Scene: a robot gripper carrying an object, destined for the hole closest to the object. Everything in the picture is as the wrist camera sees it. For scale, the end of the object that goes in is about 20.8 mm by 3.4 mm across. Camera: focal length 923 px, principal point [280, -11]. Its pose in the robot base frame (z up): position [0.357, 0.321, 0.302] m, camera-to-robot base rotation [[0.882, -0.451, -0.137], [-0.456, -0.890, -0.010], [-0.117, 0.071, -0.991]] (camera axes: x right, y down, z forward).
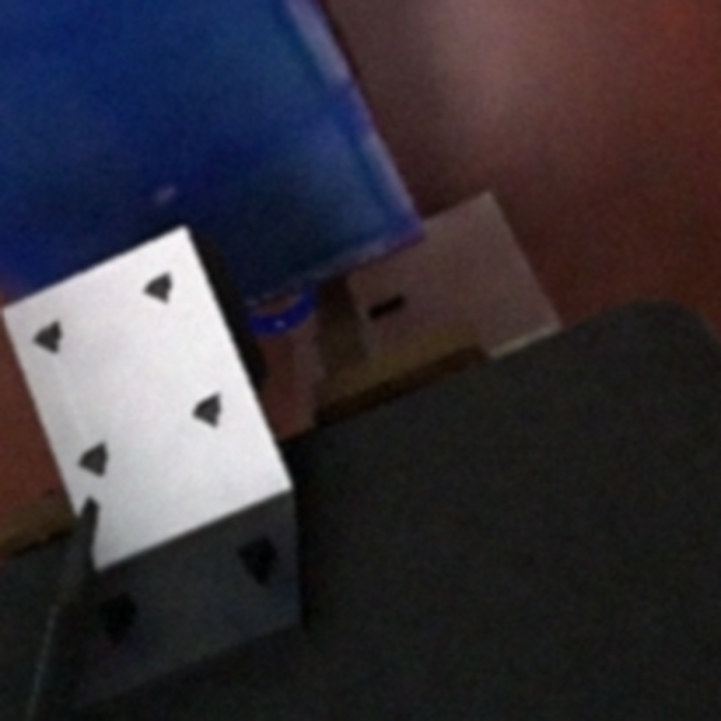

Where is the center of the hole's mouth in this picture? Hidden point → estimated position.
[360, 319]

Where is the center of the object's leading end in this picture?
[288, 326]

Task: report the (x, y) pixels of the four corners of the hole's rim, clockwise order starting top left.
[319, 331], [400, 295], [402, 306], [320, 343]

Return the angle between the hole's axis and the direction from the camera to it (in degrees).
52.2°

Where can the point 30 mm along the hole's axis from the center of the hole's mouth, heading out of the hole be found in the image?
[302, 225]

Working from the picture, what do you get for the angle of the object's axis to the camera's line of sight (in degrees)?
39.1°

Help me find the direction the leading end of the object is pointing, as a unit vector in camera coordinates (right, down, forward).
[0.37, 0.75, 0.55]

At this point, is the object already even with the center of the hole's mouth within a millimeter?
No

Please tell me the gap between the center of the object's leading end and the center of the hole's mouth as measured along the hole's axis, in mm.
17.2 mm

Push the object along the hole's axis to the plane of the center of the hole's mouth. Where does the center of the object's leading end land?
[324, 380]

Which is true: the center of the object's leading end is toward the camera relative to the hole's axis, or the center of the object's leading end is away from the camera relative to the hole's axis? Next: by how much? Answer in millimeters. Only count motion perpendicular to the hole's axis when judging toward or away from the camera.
Toward, 9.8 mm

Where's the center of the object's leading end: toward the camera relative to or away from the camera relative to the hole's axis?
Toward

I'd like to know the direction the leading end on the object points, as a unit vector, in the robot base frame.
[-0.08, -0.84, -0.53]

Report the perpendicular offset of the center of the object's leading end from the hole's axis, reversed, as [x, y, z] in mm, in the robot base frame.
[10.9, 4.3, -13.1]

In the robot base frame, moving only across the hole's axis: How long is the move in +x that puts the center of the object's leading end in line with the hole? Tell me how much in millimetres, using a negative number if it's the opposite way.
10.9

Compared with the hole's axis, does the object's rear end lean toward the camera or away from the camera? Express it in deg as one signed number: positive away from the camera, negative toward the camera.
-15.1

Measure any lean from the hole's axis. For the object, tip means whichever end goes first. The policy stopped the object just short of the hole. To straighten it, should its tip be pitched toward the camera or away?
Its tip should be pitched toward the camera.

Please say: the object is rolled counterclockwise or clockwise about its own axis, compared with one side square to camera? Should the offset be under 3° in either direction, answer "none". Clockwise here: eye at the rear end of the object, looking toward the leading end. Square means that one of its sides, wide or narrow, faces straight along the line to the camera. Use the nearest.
Clockwise

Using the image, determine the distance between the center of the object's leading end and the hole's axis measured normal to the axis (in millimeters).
17.5 mm
